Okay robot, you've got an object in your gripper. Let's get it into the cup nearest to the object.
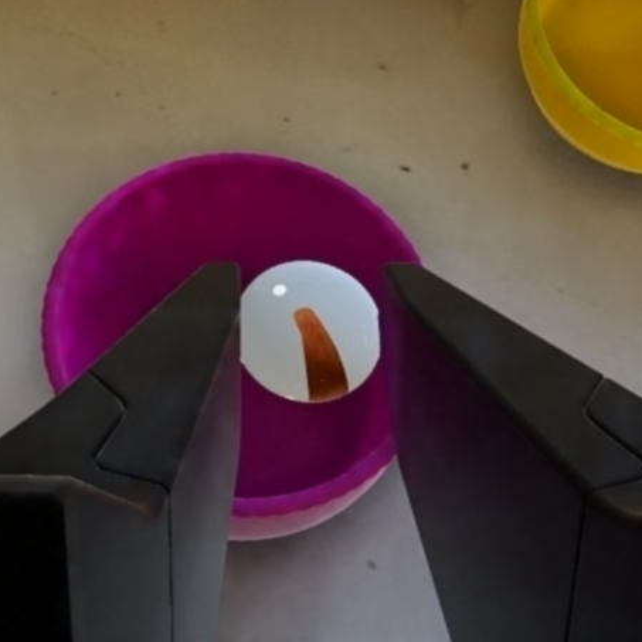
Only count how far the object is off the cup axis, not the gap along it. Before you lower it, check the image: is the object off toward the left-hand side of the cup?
No

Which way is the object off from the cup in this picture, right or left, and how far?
Right, 9.3 mm

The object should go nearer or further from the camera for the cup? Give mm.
Further, 12.7 mm.

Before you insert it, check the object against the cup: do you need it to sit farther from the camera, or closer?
Farther

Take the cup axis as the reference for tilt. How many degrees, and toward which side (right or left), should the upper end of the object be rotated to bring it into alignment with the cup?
2° to the right

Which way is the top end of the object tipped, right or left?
It's tipped left.

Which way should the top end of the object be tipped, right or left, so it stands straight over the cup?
It should be tipped right.
